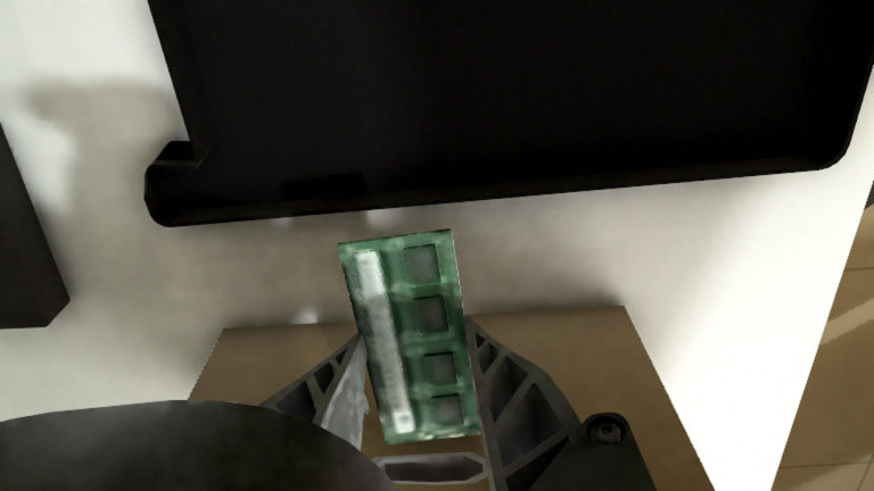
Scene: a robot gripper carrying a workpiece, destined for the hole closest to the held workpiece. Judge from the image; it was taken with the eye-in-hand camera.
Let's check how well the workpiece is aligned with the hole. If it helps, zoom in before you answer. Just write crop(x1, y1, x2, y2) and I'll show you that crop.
crop(210, 121, 580, 491)
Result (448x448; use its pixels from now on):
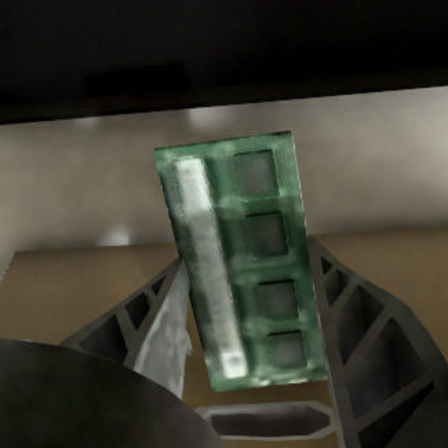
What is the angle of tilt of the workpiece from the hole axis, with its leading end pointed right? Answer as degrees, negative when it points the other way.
4.0
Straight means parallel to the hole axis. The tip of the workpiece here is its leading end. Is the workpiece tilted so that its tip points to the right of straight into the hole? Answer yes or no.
yes
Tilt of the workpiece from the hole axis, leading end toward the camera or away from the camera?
Toward
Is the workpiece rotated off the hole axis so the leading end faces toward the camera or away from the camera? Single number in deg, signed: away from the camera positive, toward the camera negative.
-4.1
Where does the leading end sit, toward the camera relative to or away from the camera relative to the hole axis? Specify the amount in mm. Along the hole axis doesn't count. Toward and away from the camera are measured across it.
Away, 2 mm
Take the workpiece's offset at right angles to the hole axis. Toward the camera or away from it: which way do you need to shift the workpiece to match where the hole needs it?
Toward
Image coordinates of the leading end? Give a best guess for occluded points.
(270, 384)
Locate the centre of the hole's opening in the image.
(261, 421)
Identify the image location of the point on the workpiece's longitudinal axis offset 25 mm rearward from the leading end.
(254, 303)
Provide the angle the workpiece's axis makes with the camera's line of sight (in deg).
45.5°
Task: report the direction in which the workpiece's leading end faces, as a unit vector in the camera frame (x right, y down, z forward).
[0.14, 0.89, 0.44]
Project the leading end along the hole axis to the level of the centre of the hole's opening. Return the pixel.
(273, 414)
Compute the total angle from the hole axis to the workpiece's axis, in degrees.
5.7°
